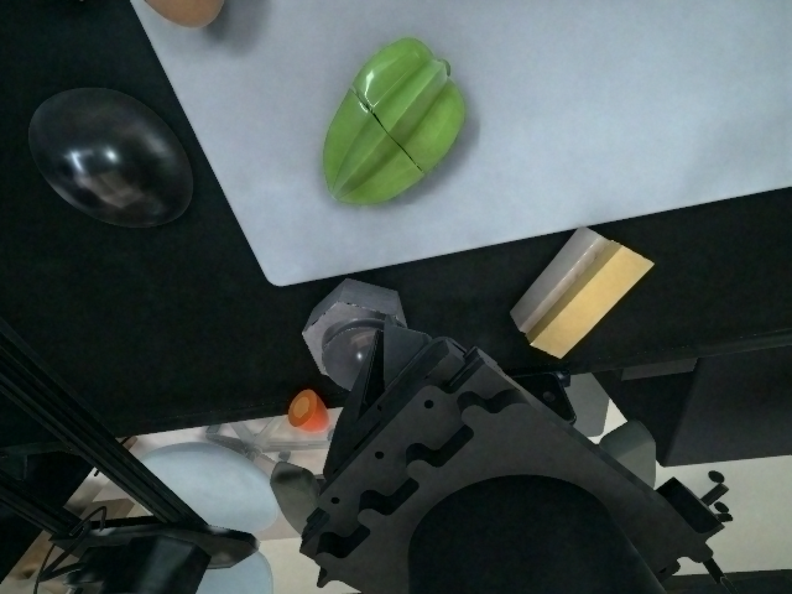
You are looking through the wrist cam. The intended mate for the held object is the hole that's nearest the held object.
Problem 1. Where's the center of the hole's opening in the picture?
(356, 347)
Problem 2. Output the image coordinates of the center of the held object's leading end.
(372, 334)
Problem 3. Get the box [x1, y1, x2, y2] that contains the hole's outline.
[321, 318, 391, 372]
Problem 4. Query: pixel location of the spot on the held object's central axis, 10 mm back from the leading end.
(370, 344)
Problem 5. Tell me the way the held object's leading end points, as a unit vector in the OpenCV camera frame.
[0.03, -0.53, 0.85]
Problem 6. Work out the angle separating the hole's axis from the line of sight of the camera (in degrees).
41
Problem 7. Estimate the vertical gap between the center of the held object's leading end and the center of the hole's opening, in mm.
7.8
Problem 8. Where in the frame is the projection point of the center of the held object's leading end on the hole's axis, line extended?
(355, 354)
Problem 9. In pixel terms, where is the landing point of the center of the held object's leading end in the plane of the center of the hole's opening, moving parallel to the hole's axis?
(373, 326)
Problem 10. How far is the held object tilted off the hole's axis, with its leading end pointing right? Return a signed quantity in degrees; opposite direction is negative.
0
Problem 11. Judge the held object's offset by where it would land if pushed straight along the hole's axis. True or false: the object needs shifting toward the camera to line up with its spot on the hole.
False
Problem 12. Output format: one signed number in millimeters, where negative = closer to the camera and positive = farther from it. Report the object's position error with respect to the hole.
-19.4
